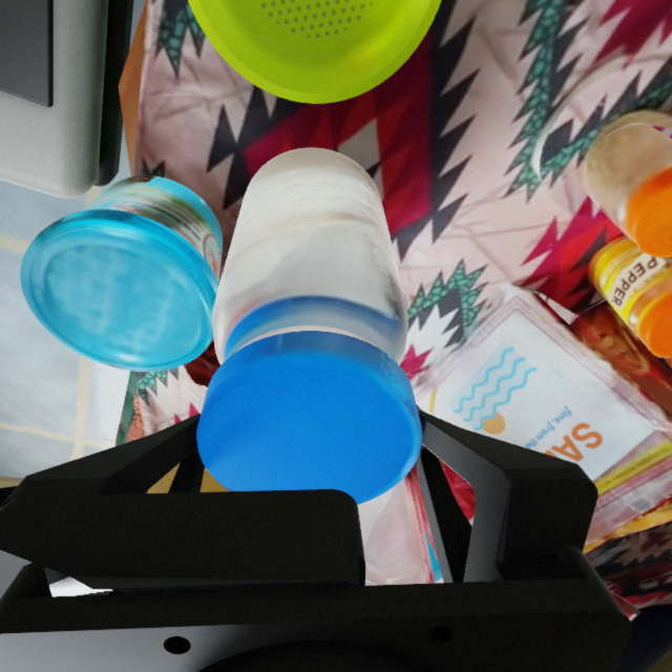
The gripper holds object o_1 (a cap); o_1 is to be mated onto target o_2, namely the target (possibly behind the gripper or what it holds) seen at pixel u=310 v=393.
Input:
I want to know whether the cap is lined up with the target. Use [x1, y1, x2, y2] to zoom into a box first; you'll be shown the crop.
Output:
[70, 190, 430, 550]
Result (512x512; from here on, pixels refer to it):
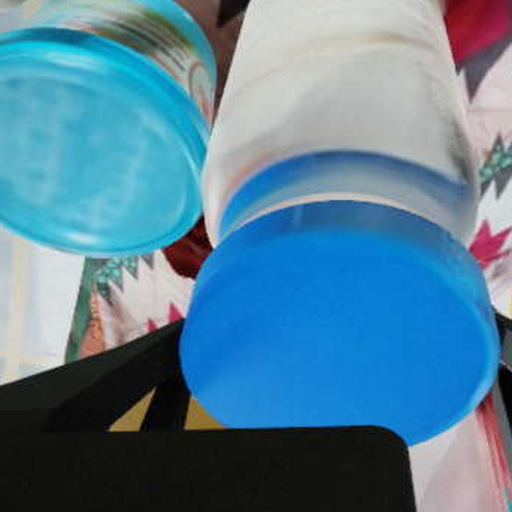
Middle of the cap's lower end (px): (342,316)
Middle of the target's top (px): (340,289)
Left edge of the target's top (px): (213,288)
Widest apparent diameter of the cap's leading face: 296 px
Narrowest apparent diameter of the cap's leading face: 204 px
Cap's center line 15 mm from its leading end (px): (341,361)
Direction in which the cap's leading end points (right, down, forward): [-0.03, -0.62, 0.79]
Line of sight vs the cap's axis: 47 degrees
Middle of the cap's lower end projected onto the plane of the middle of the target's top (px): (342,275)

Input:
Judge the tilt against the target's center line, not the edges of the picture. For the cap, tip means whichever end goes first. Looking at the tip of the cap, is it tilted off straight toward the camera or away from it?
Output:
Away

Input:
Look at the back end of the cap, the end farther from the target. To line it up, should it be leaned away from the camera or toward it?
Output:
Away

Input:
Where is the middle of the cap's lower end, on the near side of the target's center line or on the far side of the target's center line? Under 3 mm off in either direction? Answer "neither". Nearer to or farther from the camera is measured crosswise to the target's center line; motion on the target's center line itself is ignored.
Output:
Near side

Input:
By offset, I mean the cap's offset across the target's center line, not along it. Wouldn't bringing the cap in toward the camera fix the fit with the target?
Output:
No
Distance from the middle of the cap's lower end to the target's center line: 5.6 mm
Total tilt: 2 degrees
